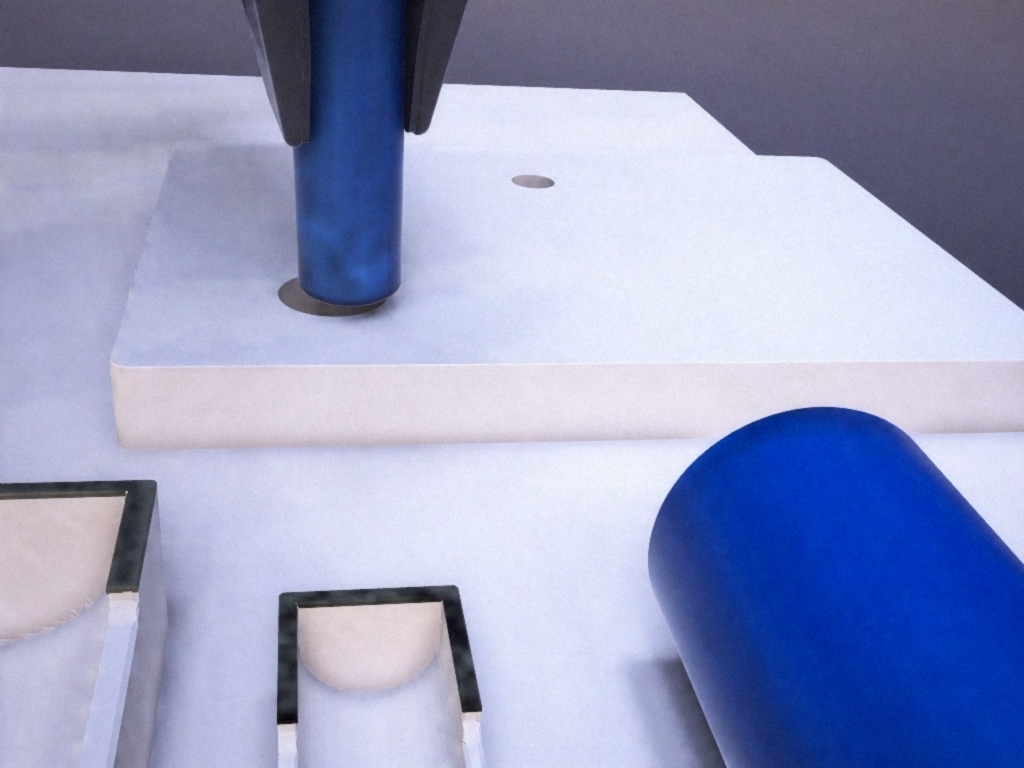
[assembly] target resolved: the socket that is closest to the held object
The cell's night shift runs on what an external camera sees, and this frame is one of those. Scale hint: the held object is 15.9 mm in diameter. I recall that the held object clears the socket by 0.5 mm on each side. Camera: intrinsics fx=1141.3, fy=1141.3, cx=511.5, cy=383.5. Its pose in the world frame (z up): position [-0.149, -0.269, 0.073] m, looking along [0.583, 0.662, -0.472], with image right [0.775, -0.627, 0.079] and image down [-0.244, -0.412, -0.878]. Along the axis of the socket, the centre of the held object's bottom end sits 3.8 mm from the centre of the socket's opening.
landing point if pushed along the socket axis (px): (349, 303)
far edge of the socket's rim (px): (333, 271)
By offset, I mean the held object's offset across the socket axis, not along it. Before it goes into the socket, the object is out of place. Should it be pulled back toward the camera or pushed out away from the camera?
Pushed out
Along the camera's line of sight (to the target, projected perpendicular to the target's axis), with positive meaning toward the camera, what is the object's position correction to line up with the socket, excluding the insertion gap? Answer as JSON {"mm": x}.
{"mm": -4}
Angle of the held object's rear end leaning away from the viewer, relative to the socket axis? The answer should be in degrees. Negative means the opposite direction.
-8
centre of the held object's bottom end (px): (350, 281)
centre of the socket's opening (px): (332, 292)
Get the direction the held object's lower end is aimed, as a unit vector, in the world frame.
[0.09, 0.10, -0.99]
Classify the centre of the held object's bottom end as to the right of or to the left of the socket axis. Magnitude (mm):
3 mm right
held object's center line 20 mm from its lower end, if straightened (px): (351, 156)
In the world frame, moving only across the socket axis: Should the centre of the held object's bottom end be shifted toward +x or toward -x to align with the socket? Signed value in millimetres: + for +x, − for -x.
0
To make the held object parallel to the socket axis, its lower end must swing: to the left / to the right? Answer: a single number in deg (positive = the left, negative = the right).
1
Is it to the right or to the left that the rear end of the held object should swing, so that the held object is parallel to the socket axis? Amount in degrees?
1° right
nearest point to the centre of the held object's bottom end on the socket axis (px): (332, 271)
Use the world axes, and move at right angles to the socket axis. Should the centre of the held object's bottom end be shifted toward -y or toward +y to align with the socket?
+y
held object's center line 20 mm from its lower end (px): (348, 163)
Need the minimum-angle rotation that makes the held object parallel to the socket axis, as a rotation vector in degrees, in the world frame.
[-6, 5, 0]
